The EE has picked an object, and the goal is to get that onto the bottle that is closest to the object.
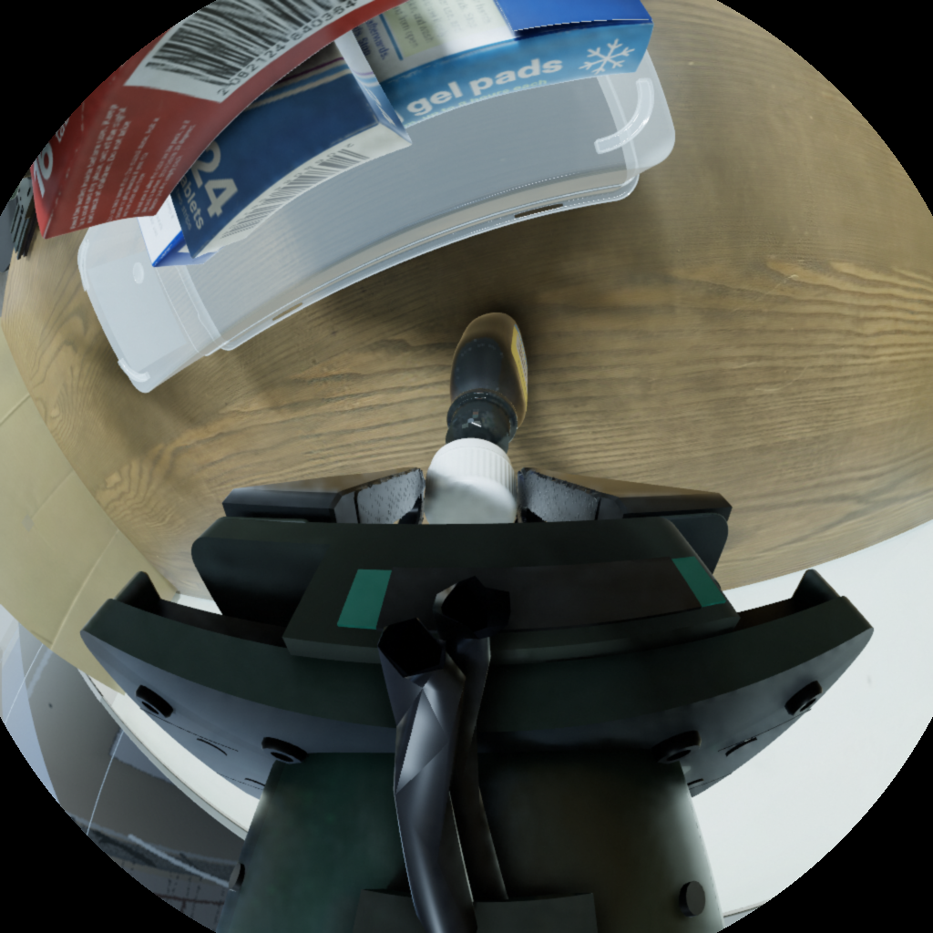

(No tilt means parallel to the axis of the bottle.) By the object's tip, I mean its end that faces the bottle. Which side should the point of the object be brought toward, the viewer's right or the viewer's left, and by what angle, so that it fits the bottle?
The viewer's right, 7°
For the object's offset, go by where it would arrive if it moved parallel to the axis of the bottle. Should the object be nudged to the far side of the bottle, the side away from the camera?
No
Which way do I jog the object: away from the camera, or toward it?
toward
